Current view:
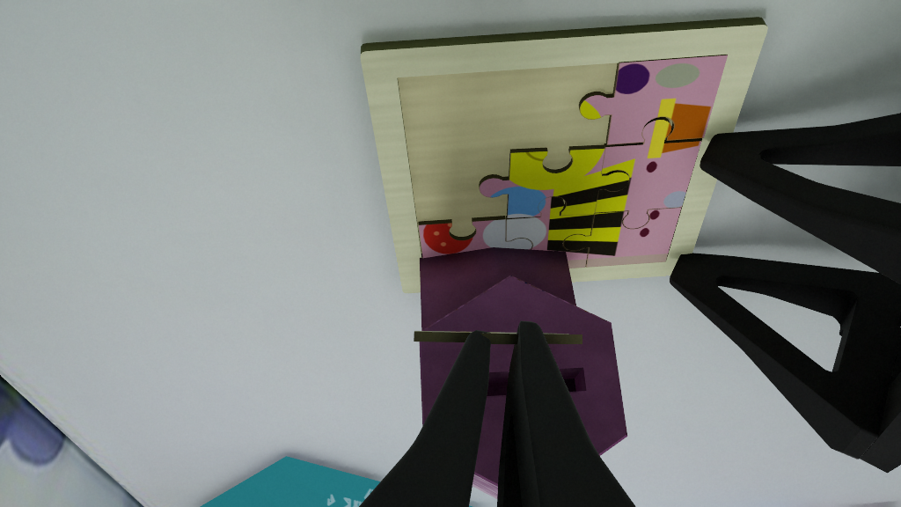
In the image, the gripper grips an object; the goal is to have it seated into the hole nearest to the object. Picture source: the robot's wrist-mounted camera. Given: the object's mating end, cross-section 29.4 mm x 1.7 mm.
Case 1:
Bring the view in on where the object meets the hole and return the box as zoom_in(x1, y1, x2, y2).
zoom_in(240, 77, 670, 507)
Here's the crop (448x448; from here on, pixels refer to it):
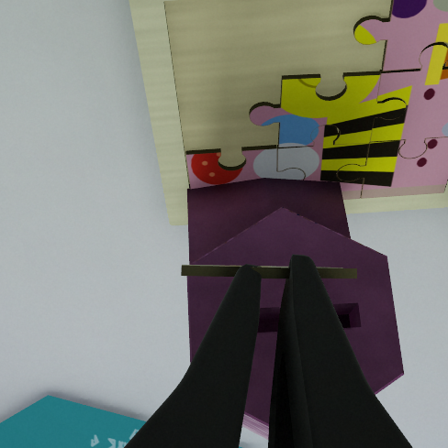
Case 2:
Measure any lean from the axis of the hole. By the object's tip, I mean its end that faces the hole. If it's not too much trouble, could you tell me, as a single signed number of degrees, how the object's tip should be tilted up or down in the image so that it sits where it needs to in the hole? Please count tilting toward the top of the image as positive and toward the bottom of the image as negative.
-15.9°
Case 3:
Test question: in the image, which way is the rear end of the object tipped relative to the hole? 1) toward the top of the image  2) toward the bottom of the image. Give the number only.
2
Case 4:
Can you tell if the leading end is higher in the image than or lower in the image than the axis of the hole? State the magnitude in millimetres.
Higher, 5.1 mm
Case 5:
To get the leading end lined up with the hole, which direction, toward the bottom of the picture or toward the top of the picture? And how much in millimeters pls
Down, 5.1 mm
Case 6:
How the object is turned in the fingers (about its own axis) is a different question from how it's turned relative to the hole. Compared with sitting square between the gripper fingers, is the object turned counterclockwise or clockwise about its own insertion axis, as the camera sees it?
Counterclockwise
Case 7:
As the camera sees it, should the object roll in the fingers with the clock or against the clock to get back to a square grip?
with the clock
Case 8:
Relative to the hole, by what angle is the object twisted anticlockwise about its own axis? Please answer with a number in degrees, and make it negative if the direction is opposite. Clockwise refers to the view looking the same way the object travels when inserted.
-3.8
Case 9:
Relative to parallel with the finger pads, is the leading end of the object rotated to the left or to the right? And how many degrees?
Left, 3.1°
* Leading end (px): [249, 269]
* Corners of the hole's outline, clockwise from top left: [224, 309], [358, 302], [361, 327], [226, 334]
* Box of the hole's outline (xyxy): [224, 302, 361, 334]
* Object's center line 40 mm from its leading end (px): [267, 272]
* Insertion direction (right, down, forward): [-0.01, 0.37, 0.93]
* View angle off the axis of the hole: 13.0°
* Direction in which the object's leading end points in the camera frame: [-0.04, 0.10, 0.99]
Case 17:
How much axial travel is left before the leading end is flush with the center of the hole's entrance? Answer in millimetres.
Hard to tell when looking along the axis: probably 15 to 35 mm. A side view would settle it.
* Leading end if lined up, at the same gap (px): [305, 292]
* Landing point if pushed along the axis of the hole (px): [244, 298]
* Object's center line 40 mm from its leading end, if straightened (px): [260, 206]
